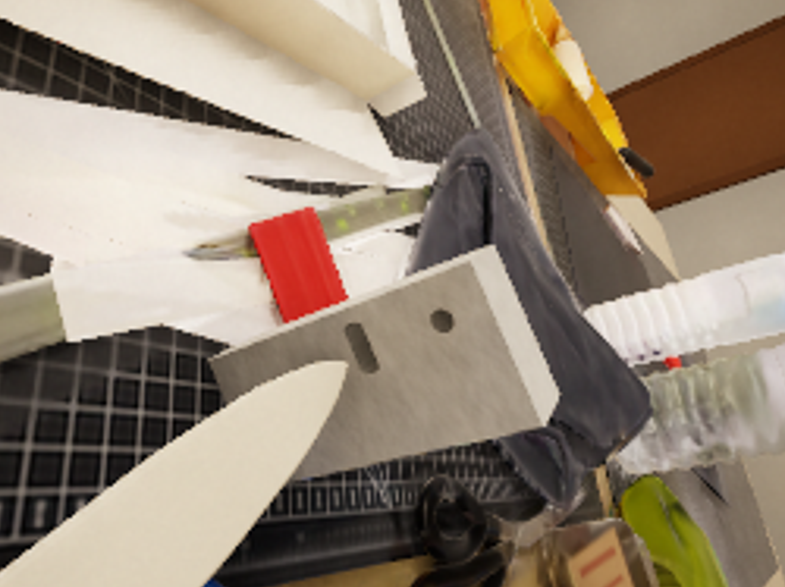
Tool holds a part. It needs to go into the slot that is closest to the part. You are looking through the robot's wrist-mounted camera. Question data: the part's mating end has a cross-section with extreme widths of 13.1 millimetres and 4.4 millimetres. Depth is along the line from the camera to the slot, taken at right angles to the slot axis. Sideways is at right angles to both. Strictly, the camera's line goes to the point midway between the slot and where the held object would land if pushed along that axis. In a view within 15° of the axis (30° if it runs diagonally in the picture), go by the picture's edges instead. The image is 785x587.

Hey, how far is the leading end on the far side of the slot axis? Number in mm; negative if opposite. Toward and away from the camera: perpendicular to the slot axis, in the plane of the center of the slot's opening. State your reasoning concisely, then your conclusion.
Leading end at (343, 364), slot at (361, 348)
Gap along the axis ≈ 4.1 mm
Pushed straight in, it lands at (350, 358)
Its miss has a component of 15.0 px to the far side
Scale that way ≈ 2.84 px/mm
Offset = 15.0 / 2.84 = 5.3 mm
So: 5.3
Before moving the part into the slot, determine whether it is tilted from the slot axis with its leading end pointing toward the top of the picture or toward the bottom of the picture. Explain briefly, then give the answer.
Leading end at (343, 364)
50 mm back along its center line: (226, 472)
If it were straight, that would be at (222, 455)
The difference has a component of 16.0 px toward the bottom of the picture
At about 4.83 px/mm, that's 16.0 / 4.83 = 3.3 mm
Its tail end leans asin(3.3 / 50) = 4° that way, so its leading end points toward the top of the picture
So: up
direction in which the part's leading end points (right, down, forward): [0.42, -0.24, 0.87]
